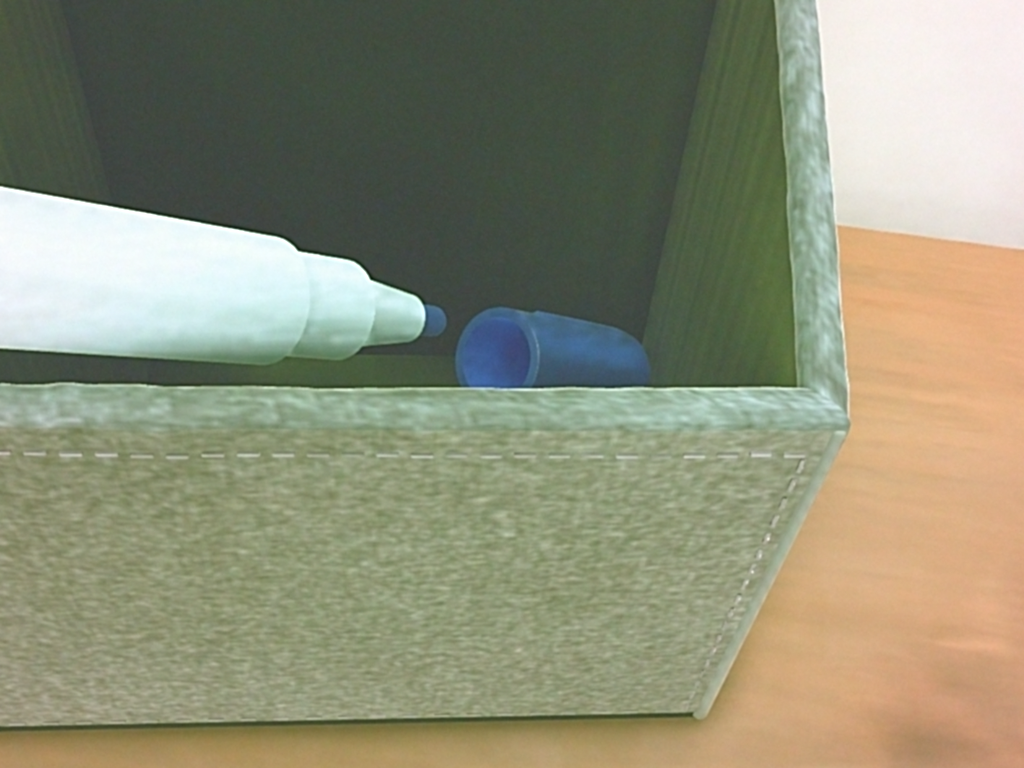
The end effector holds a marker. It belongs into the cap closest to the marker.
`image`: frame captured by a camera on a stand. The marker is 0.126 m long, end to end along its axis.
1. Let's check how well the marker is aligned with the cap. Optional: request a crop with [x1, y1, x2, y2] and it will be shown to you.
[300, 90, 700, 490]
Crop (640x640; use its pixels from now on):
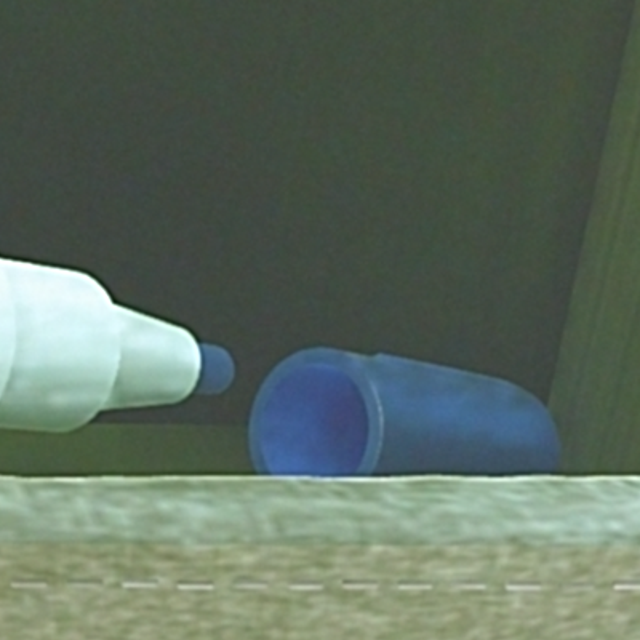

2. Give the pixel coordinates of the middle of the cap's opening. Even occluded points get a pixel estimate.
[313, 430]

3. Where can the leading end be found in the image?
[221, 371]

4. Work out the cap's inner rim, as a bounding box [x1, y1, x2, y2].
[260, 363, 368, 497]

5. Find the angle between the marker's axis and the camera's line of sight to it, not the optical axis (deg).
42

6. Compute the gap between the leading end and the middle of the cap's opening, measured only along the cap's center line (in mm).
18.7

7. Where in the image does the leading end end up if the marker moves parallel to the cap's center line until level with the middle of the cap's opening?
[351, 391]

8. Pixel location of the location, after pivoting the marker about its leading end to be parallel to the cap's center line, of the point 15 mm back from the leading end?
[98, 352]

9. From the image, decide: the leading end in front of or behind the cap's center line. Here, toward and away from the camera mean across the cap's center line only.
In front

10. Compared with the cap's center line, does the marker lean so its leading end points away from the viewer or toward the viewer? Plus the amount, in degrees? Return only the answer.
3° toward

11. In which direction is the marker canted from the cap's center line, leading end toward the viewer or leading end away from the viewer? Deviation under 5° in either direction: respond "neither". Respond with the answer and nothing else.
neither
